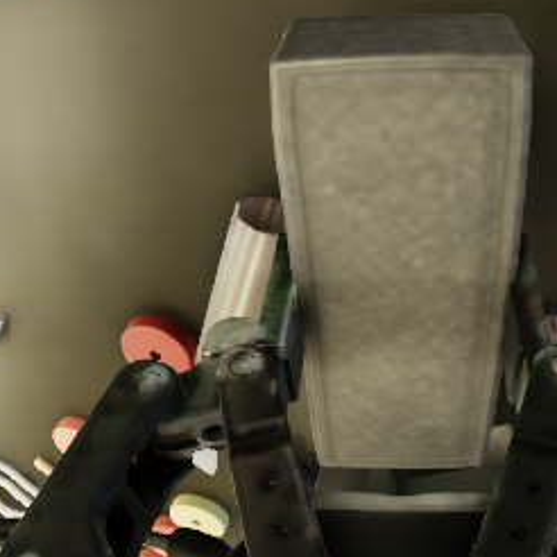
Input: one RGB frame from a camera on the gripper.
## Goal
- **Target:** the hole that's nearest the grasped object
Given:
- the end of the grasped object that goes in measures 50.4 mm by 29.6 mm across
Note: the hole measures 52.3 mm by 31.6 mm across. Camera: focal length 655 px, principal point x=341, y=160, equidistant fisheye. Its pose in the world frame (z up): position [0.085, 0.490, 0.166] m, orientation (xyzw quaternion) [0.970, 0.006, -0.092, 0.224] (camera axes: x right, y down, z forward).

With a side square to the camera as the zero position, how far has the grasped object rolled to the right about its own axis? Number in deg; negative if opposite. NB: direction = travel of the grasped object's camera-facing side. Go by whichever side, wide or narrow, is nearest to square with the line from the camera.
0
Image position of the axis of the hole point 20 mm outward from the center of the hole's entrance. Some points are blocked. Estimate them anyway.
x=414, y=436
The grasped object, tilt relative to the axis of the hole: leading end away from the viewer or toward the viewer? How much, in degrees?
15° away
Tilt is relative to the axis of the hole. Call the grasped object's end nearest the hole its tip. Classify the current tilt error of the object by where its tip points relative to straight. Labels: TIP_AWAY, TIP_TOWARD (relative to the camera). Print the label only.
TIP_AWAY
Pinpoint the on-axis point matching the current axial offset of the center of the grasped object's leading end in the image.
x=410, y=430
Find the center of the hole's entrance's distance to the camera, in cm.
22.5 cm
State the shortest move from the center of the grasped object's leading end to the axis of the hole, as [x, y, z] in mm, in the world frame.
[2.8, 1.3, -0.6]
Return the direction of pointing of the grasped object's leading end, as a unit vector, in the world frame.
[0.02, -1.00, -0.05]
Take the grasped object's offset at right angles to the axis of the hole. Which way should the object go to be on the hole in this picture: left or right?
right
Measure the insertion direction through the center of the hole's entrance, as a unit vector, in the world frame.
[0.43, -0.90, 0.00]
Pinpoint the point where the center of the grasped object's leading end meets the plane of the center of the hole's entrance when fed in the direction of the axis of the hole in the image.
x=428, y=475
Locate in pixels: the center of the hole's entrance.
x=437, y=472
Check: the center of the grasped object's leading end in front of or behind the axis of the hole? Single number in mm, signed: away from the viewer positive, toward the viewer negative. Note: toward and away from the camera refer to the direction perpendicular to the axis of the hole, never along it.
1
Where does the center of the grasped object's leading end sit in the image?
x=401, y=433
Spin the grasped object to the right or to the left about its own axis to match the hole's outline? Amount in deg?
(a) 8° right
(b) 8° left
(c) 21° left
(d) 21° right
b
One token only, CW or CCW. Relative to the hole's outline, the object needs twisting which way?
CW
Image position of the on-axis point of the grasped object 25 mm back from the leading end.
x=401, y=381
